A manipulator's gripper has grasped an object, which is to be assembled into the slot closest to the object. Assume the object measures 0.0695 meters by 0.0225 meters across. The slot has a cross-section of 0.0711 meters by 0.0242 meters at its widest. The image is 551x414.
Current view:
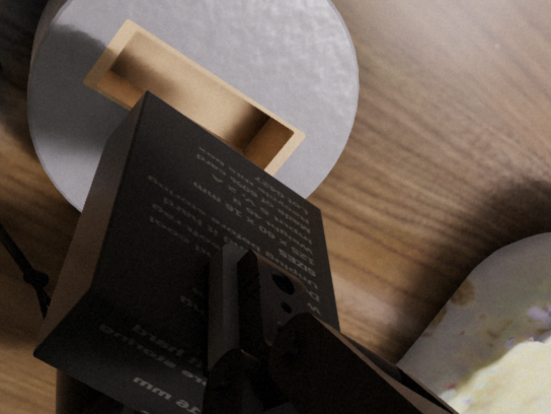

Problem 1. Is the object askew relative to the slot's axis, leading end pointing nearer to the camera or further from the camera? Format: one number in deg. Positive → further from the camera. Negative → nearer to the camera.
3
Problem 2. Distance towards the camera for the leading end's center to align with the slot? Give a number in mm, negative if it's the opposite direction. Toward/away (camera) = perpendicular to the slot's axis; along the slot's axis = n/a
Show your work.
Leading end at (216, 176), slot at (200, 110)
Gap along the axis ≈ 36.2 mm
Pushed straight in, it lands at (199, 125)
Its miss has a component of 13.8 px further from the camera
Scale that way ≈ 2.48 px/mm
Offset = 13.8 / 2.48 = 5.6 mm
=> 5.6
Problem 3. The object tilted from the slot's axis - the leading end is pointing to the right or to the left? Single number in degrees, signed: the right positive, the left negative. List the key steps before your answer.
Leading end at (216, 176)
50 mm back along its center line: (210, 275)
If it were straight, that would be at (249, 272)
The difference has a component of 37.7 px to the left
At about 3.85 px/mm, that's 37.7 / 3.85 = 9.8 mm
Its back end leans asin(9.8 / 50) = 11° that way, so its leading end points to the right
=> 11
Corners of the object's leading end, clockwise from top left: (147, 88), (321, 209), (277, 253), (105, 140)
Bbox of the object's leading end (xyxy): [105, 88, 321, 253]
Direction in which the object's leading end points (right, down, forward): [0.00, -0.50, 0.87]
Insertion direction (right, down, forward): [-0.21, -0.49, 0.85]
